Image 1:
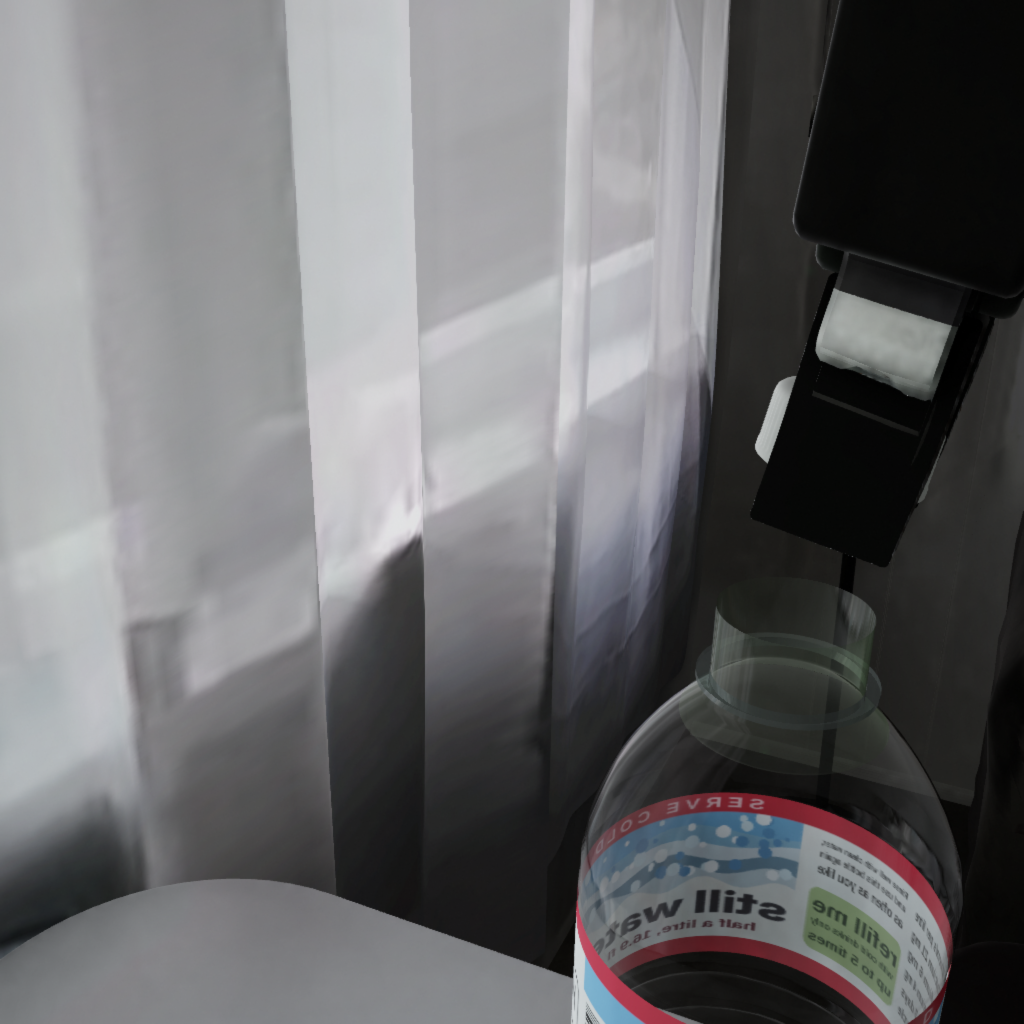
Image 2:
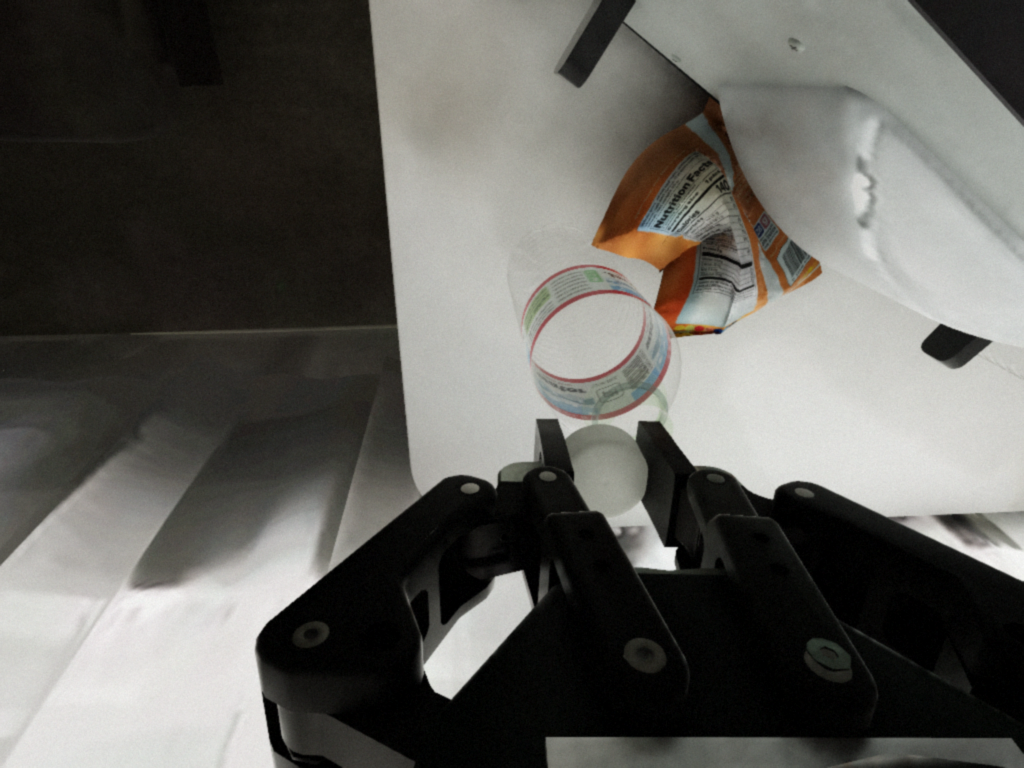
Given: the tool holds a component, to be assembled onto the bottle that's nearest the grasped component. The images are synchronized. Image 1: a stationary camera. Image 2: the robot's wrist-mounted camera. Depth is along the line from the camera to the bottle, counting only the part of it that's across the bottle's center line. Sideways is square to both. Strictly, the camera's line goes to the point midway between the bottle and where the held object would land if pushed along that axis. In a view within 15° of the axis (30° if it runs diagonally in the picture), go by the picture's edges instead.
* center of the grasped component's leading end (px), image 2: (597, 464)

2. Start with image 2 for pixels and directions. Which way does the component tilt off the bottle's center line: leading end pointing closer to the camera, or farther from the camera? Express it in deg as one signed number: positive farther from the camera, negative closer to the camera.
+11

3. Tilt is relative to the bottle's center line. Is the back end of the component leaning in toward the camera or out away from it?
toward
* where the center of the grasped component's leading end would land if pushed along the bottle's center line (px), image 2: (580, 415)
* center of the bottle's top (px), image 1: (787, 673)
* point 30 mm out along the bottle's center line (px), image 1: (807, 493)

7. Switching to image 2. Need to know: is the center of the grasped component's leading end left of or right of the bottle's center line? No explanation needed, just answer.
left

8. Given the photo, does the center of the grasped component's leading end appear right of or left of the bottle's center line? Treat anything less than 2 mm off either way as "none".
left
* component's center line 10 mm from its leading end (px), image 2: (603, 480)

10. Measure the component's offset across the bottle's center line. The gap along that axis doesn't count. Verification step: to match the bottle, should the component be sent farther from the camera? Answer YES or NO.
YES

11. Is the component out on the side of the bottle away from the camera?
No
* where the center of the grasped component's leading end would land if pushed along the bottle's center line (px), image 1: (820, 625)
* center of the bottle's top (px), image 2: (630, 416)
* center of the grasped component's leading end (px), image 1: (839, 468)
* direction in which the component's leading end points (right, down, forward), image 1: [-0.21, 0.90, 0.39]
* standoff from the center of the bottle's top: 28.2 mm
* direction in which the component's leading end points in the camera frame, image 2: [-0.03, -0.33, 0.94]

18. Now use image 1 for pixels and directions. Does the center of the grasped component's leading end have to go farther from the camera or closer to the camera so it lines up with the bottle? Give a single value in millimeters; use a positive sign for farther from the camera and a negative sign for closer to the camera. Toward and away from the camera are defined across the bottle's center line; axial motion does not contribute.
-18.4
